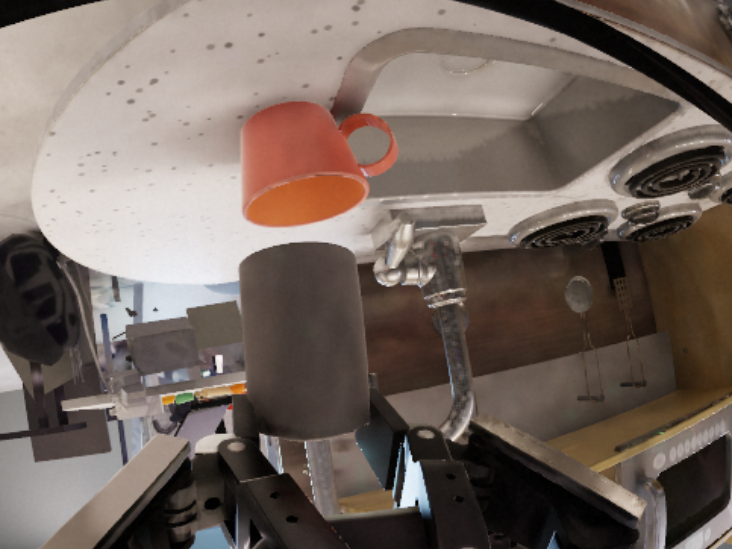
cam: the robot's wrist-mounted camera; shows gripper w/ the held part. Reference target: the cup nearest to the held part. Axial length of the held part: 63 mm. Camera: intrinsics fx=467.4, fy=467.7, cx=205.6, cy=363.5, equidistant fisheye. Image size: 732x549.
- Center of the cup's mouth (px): (306, 204)
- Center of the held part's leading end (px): (297, 263)
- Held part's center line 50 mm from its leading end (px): (309, 401)
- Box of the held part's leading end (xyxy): [238, 240, 355, 281]
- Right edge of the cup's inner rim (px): (365, 192)
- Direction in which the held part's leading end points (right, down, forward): [-0.05, -0.99, 0.14]
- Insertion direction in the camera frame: [-0.16, -0.98, 0.08]
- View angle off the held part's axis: 71 deg
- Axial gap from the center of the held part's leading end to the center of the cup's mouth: 34 mm
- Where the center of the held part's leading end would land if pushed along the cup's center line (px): (278, 180)
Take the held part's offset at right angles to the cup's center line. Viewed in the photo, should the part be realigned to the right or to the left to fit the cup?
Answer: Right
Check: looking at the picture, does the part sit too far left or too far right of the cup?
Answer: Too far left
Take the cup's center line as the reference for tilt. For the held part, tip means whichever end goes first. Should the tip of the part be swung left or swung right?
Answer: It should be swung left.
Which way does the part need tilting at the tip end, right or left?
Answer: Left
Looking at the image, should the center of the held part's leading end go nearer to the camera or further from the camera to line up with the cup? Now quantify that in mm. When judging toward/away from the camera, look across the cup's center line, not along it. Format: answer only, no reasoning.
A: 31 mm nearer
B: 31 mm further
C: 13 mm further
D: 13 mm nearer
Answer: B
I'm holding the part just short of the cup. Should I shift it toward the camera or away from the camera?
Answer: I should shift it away from the camera.
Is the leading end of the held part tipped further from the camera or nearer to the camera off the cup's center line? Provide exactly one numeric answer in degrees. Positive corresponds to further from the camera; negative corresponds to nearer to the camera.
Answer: 5
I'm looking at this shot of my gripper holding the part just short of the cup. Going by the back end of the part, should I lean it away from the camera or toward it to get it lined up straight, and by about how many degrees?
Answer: Away from the camera, 5°
